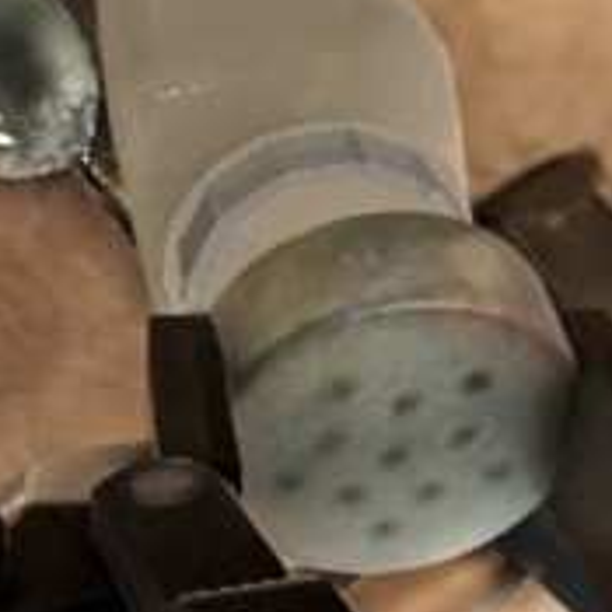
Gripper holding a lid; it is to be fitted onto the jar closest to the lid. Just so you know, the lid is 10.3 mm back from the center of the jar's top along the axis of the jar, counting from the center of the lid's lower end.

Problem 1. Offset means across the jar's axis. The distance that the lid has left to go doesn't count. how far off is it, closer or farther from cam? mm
farther, 1.9 mm
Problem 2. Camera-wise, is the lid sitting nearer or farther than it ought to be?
farther
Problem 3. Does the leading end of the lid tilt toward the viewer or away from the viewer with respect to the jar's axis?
toward
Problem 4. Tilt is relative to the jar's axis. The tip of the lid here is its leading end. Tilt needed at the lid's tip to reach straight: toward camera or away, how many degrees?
Away, 4°
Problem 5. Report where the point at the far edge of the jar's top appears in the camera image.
(373, 408)
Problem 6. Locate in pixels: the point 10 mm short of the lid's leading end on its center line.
(387, 414)
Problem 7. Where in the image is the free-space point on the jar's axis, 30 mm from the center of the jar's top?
(387, 456)
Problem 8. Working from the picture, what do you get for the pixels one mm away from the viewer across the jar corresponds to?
7.1
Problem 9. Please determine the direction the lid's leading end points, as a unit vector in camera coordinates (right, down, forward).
[-0.05, -0.53, 0.85]
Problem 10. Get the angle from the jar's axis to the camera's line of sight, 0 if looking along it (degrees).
35
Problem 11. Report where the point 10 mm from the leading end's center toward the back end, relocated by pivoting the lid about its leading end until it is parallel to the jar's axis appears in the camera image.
(390, 407)
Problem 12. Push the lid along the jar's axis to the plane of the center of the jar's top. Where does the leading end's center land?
(354, 304)
